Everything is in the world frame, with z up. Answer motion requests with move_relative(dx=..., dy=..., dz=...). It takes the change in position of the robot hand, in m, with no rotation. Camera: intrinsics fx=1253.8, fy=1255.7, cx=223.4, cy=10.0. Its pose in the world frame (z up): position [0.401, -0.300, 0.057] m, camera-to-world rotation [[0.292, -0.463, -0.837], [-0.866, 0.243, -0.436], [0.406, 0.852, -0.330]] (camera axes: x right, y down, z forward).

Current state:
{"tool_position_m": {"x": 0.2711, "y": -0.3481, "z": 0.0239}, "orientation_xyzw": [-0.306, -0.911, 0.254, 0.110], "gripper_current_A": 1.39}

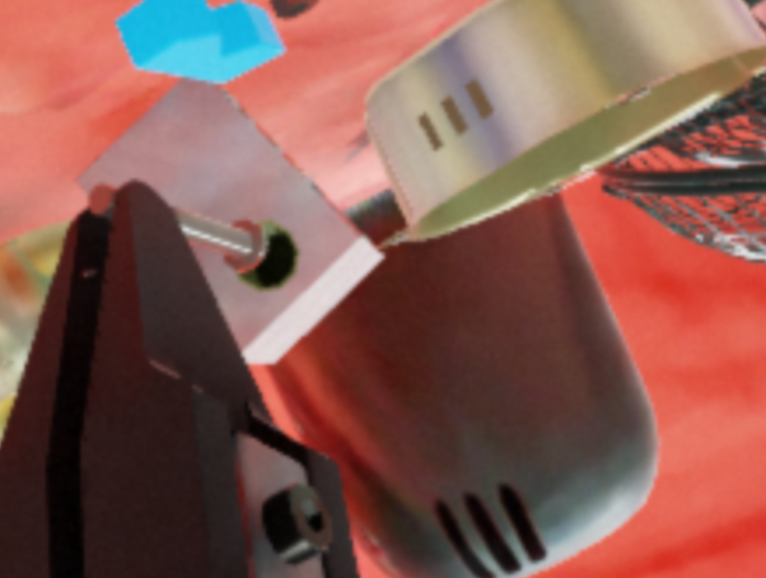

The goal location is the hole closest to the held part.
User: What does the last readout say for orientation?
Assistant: [-0.306, -0.911, 0.254, 0.110]

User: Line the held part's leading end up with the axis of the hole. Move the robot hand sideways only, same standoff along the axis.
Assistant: move_relative(dx=-0.0012, dy=0.0018, dz=-0.0021)

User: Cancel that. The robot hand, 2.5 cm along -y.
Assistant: move_relative(dx=0.0000, dy=-0.0250, dz=0.0000)
